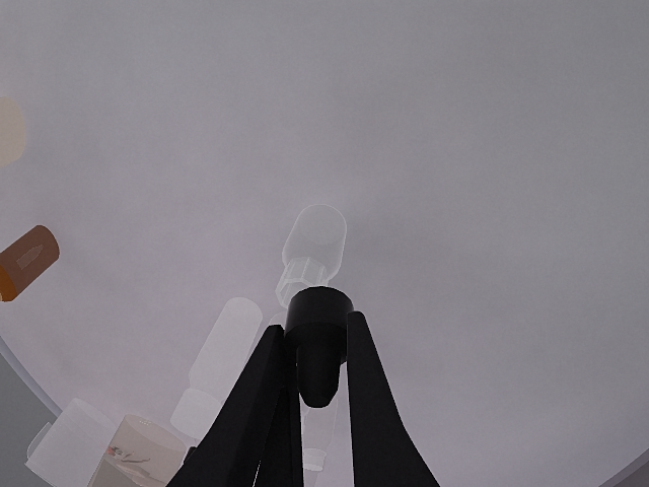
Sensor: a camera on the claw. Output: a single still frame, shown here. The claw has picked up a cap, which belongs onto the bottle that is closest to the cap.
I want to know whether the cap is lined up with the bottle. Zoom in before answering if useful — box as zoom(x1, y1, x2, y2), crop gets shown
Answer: zoom(250, 230, 460, 440)
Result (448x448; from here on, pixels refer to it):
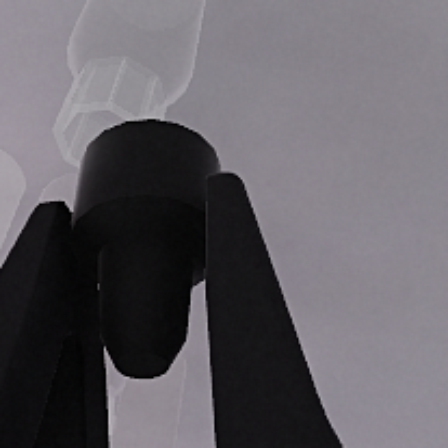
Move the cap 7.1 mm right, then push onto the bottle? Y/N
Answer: No. That move goes the wrong way. Swing the cap's tail end 6° left, pivoting on its leading end. Move the cap 7.1 mm left. Then guide it straight on.
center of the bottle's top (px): [103, 142]
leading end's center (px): [150, 172]
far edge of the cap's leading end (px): [136, 218]
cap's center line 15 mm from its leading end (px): [144, 261]
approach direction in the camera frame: [0.14, -0.51, 0.85]
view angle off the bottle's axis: 43°
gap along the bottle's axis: 2.6 mm
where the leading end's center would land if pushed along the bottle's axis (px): [153, 159]
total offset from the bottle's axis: 7.1 mm
